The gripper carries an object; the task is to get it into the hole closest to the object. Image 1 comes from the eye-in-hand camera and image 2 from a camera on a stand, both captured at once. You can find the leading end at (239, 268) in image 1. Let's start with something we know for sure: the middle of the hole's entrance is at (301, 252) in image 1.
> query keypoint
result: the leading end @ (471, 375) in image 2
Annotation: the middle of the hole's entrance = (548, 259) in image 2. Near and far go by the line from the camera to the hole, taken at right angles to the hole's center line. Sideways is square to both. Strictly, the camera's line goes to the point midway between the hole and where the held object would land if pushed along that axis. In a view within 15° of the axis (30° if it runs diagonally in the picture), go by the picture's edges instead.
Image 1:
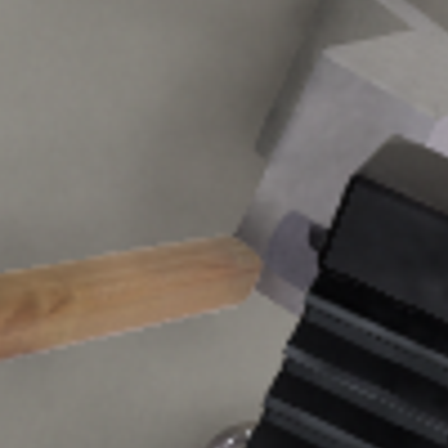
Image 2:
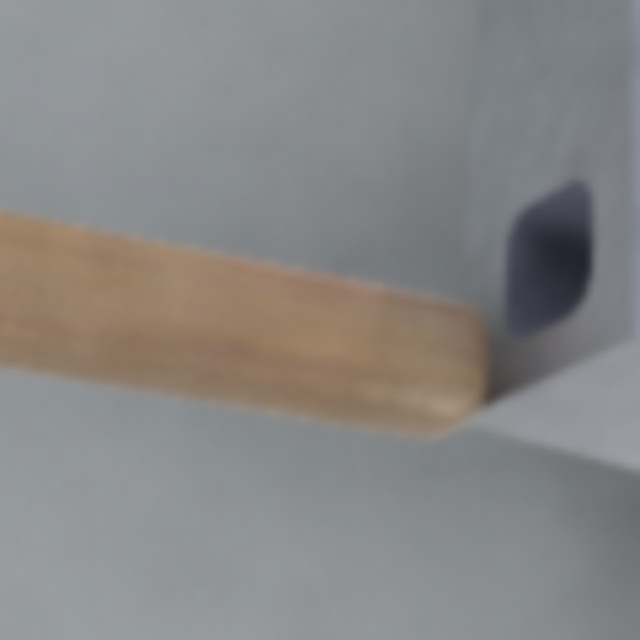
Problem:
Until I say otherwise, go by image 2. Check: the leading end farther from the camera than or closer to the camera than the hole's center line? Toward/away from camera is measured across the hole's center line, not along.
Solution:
Farther

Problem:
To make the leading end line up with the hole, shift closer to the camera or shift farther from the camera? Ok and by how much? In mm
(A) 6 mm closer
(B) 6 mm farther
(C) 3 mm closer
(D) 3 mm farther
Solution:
C

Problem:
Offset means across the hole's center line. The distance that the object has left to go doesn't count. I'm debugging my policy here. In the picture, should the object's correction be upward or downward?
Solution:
Upward

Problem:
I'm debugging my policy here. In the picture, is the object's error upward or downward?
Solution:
Downward

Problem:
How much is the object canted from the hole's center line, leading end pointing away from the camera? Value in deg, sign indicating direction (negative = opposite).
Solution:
-8

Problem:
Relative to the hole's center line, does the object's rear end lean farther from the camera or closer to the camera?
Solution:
Farther
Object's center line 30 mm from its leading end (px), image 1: (89, 298)
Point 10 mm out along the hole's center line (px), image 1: (269, 268)
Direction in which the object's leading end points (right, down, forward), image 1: [0.55, 0.06, 0.83]
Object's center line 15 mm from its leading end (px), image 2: (232, 331)
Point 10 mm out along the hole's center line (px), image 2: (406, 214)
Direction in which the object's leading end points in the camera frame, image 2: [0.89, 0.22, 0.39]
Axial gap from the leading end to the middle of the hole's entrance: 1 mm
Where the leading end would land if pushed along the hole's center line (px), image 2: (485, 379)
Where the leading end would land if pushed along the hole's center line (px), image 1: (242, 266)
